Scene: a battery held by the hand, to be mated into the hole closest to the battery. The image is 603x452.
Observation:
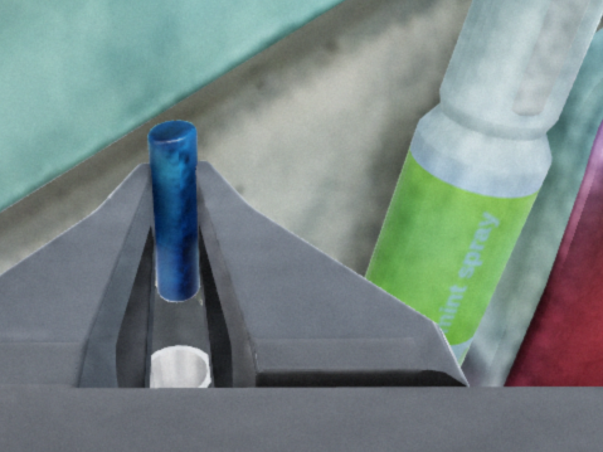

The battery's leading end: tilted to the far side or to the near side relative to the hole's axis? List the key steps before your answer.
If it were straight, the battery would be seen about 54° from end-on
It's seen about 49° from end-on
Its tail end leans 54 - 49 = 5° to the near side, so its leading end points to the far side
Answer: Far side
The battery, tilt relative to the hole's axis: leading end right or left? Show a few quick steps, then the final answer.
Leading end at (179, 289)
30 mm back along its center line: (173, 181)
If it were straight, that would be at (165, 176)
The difference has a component of 6.7 px right
At about 4.53 px/mm, that's 6.7 / 4.53 = 1.5 mm
Its tail end leans asin(1.5 / 30) = 3° that way, so its leading end points left
Answer: Left
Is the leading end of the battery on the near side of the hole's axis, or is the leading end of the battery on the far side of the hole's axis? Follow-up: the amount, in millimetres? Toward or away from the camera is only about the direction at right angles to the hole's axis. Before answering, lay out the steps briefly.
Leading end at (179, 289), hole at (175, 372)
Gap along the axis ≈ 22.6 mm
Pushed straight in, it lands at (187, 364)
Its miss has a component of 6.7 px to the far side
Scale that way ≈ 2.93 px/mm
Offset = 6.7 / 2.93 = 2.3 mm
Answer: 2.3 mm to the far side
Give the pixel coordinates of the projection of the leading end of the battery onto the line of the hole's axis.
(165, 296)
